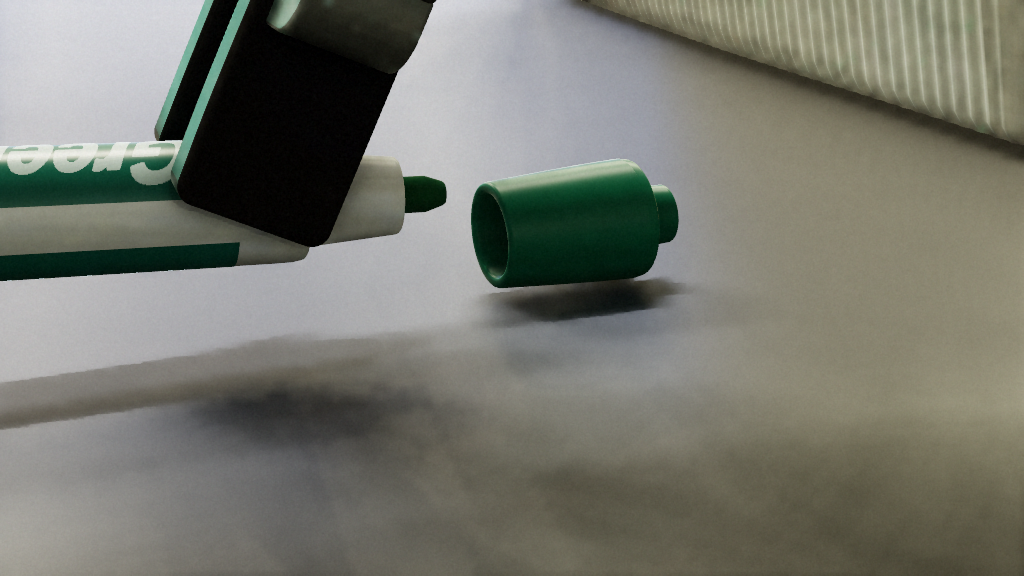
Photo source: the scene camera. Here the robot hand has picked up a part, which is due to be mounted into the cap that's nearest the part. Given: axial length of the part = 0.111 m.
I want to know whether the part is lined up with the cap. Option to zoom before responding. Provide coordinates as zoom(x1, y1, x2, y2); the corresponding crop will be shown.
zoom(230, 0, 570, 340)
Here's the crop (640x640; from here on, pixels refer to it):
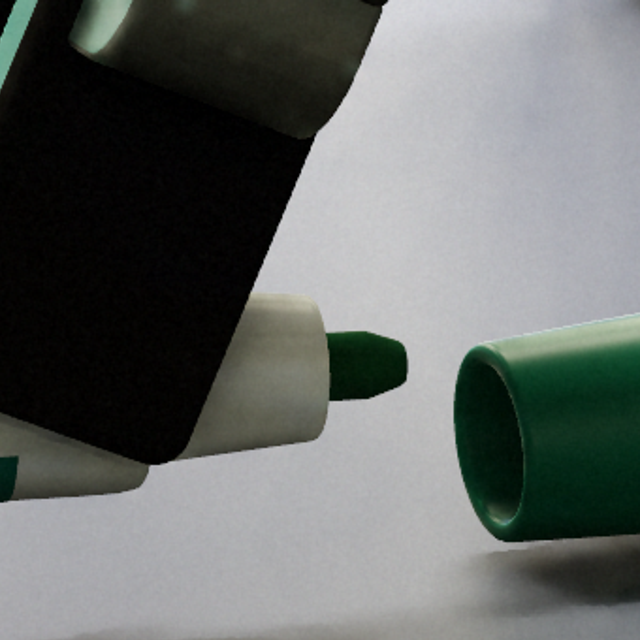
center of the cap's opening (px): [491, 443]
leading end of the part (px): [404, 363]
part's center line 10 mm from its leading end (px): [275, 369]
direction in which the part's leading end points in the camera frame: [0.96, -0.06, 0.28]
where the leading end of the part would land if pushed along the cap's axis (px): [506, 349]
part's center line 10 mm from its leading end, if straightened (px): [279, 380]
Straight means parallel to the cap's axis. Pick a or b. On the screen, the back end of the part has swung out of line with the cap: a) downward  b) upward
b
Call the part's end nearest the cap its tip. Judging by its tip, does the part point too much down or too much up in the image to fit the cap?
down
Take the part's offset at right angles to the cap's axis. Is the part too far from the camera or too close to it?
Too close to the camera, by 6.5 mm.
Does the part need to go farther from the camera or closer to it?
Farther from the camera, by 6.5 mm.
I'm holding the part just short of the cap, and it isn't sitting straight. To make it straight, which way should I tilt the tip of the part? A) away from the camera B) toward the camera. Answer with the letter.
A
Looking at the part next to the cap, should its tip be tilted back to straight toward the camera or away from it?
Its tip should be tilted back away from the camera.
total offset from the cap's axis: 0.0096 m
